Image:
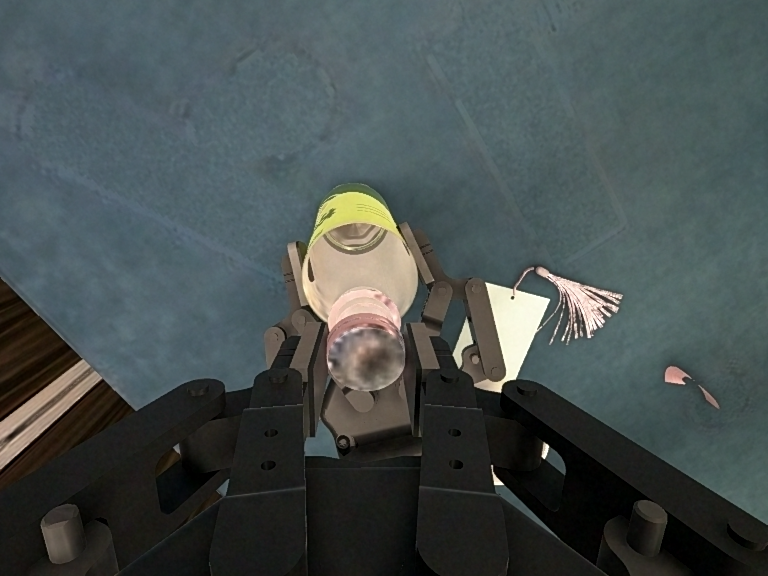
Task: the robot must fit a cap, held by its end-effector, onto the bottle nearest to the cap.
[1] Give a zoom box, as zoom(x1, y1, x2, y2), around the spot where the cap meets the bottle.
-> zoom(280, 230, 430, 380)
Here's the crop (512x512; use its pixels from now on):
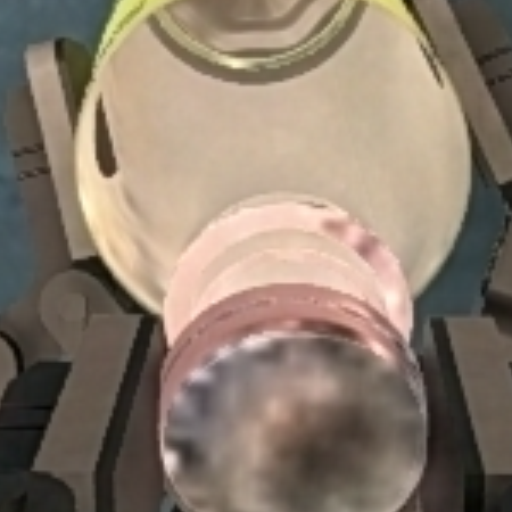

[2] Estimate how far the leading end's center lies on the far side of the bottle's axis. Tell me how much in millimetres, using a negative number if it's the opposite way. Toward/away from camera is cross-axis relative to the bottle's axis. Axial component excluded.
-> -3.9

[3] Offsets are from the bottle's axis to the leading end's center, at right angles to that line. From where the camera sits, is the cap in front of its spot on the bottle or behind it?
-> in front

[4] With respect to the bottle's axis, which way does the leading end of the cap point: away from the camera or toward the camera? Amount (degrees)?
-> 5° toward

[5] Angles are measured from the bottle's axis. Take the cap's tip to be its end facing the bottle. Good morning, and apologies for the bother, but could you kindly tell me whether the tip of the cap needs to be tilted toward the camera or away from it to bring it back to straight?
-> Away

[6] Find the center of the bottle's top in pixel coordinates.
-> (290, 344)

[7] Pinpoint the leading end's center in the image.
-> (291, 399)

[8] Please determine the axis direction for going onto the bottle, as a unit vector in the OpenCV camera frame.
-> [-0.02, -0.33, 0.94]

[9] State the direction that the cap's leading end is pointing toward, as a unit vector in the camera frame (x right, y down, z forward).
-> [-0.03, -0.41, 0.91]

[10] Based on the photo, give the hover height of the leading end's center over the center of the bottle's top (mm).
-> 22.3

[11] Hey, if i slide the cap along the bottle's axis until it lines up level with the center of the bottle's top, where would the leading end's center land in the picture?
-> (294, 315)
